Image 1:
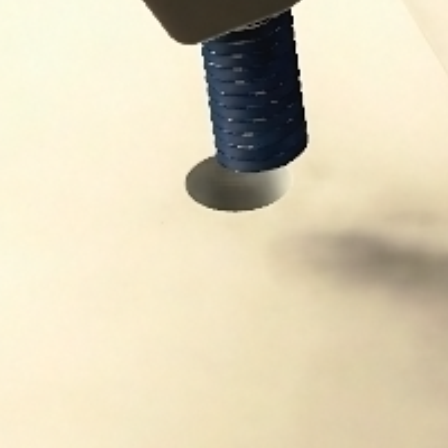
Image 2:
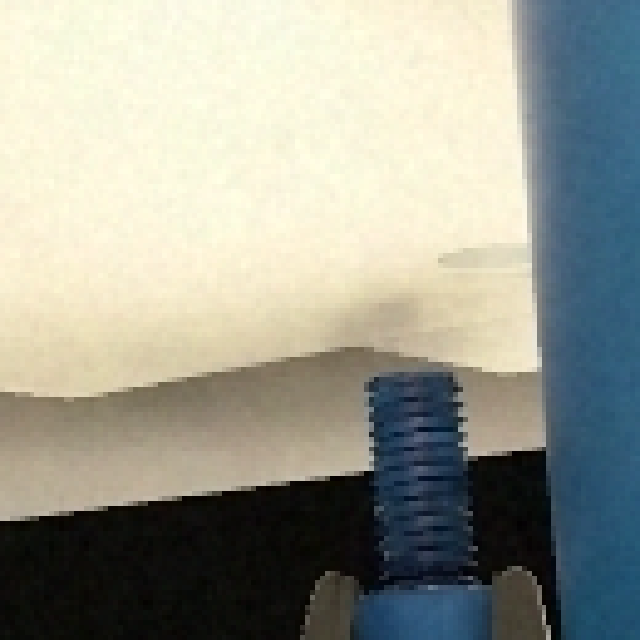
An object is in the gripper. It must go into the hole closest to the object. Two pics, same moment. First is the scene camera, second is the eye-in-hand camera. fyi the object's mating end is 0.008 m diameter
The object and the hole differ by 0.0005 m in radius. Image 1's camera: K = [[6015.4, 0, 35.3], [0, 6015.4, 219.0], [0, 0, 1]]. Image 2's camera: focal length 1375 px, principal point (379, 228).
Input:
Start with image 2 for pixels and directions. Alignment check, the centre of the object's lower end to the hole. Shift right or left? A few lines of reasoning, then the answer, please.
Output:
Leading end at (413, 382), hole at (493, 259)
Gap along the axis ≈ 8.9 mm
Pushed straight in, it lands at (407, 278)
Its miss has a component of 87.5 px left
Scale that way ≈ 11.95 px/mm
Offset = 87.5 / 11.95 = 7.3 mm
So: Right
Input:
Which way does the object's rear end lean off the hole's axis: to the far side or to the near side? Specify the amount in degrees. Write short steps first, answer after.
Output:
If it were straight, the object would be seen about 81° from end-on
It's seen about 78° from end-on
Its rear end leans 81 - 78 = 3° to the near side, so its leading end points to the far side
So: Near side, 3 deg
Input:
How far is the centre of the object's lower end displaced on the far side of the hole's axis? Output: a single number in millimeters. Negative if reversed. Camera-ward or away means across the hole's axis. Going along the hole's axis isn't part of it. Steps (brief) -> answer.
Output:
Image 2: leading end at (413, 382), hole at (493, 259)
Image 1: leading end at (262, 148), hole at (238, 180)
Let g be the gap along the axis, d the offset away from image 2's camera, and s the offset to the right in image 2
s ≈ -7.3 mm
In image 2 it looks 9.6 mm out along the axis: 0.97 g + 0.23 d + 0.01 s = 9.6
In image 1 it looks 2.2 mm across the axis (right is positive): 0.95 d + 0.3 s = 2.2
Solving: g = 8.9 mm, d = 4.6 mm
So: 4.6
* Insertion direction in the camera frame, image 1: [0.07, 0.82, 0.57]
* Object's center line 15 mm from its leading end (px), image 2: (427, 566)
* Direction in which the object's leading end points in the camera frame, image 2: [-0.07, -0.94, 0.32]
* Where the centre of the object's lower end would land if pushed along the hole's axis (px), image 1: (267, 233)
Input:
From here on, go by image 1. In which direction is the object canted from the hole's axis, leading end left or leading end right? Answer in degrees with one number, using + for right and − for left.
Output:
3
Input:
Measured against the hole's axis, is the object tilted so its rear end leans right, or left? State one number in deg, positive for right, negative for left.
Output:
-3
